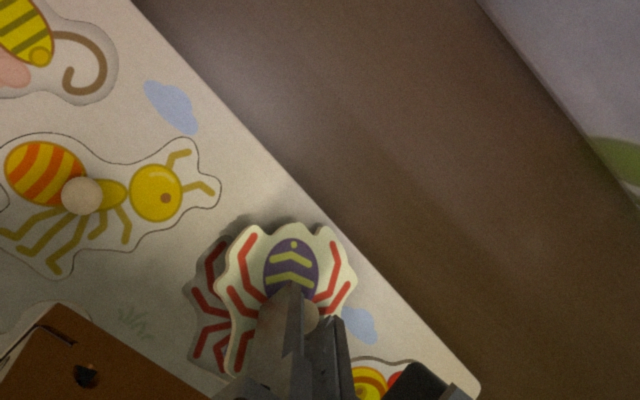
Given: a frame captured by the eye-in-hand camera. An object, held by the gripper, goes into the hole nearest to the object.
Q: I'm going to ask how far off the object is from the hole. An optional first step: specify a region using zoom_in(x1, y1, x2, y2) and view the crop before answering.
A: zoom_in(100, 80, 420, 400)
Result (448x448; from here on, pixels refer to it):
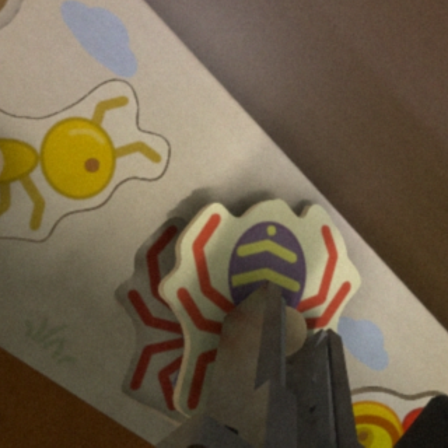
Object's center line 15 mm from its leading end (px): [293, 314]
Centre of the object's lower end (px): [263, 312]
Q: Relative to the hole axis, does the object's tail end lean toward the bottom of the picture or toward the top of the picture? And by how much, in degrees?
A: Up, 15.9°
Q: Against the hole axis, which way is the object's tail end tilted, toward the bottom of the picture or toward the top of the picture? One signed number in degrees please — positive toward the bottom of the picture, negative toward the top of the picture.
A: -15.9
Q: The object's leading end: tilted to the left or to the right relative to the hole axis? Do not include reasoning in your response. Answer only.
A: Left
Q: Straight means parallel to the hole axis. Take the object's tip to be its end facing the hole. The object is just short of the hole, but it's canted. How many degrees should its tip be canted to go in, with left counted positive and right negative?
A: -13.9°
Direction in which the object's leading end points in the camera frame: [-0.54, 0.12, 0.83]
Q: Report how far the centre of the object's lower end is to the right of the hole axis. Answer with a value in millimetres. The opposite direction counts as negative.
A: 7.7
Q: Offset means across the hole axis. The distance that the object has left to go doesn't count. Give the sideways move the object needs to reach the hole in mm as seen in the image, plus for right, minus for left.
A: -7.7 mm
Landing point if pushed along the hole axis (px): [247, 293]
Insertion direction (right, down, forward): [-0.34, -0.17, 0.93]
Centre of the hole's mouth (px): [221, 319]
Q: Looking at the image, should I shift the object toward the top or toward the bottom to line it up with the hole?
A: Shift it toward the bottom of the image.
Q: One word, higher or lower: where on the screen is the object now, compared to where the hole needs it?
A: higher
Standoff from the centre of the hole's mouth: 16.1 mm
